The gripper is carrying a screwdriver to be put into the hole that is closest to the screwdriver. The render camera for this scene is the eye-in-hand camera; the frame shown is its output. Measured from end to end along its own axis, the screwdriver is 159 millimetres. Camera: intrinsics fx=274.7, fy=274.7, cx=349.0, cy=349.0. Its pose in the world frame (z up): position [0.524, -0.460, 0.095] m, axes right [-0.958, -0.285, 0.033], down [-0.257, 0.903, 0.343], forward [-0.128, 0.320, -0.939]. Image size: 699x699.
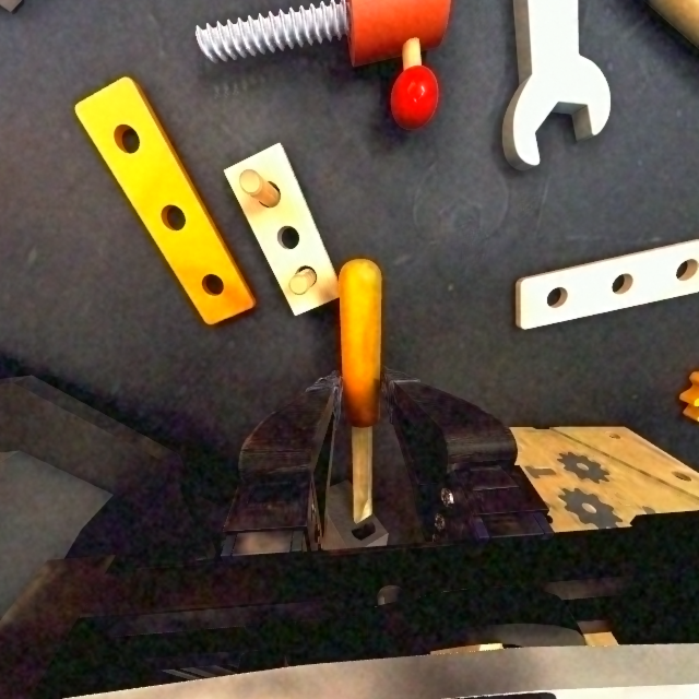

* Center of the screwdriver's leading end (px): (362, 517)
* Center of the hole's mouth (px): (363, 528)
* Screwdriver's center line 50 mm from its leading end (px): (362, 455)
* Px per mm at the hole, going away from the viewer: 1.5
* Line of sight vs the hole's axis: 38 deg
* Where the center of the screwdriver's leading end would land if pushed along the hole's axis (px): (362, 518)
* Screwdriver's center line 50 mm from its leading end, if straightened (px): (370, 455)
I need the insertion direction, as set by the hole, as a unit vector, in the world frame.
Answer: [-0.21, 0.98, 0.00]
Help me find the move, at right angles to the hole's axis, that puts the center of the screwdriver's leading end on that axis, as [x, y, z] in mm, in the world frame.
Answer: [0.2, 0.0, 6.8]
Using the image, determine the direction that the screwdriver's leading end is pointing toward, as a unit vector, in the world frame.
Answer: [-0.31, 0.95, 0.00]
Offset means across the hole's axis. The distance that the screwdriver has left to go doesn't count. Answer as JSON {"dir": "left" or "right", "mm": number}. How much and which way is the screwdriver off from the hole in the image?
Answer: {"dir": "left", "mm": 1.2}
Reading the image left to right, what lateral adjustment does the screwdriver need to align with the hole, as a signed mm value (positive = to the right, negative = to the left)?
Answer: +1.2 mm
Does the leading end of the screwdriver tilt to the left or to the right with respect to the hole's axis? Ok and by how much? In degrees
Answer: Right, 6 deg
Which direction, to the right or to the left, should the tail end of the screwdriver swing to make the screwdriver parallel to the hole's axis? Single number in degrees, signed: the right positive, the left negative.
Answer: 6
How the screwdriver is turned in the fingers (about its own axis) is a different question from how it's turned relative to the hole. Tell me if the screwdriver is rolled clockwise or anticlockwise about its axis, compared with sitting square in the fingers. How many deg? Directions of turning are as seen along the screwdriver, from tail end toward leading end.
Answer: Anticlockwise, 31 deg
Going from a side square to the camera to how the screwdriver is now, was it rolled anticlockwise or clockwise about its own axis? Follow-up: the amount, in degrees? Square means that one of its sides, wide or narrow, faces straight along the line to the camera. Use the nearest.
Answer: Anticlockwise, 35 deg
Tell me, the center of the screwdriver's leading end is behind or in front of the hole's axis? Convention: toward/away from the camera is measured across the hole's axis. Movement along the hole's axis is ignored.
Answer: Behind
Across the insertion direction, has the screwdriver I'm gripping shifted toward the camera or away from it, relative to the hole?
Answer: It has shifted away from the camera.
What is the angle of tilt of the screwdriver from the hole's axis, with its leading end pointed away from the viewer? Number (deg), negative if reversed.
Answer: 1
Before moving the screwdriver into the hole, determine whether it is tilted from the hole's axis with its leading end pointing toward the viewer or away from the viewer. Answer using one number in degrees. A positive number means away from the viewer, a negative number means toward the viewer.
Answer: 1
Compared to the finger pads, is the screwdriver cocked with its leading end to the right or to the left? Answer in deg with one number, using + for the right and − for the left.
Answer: 0
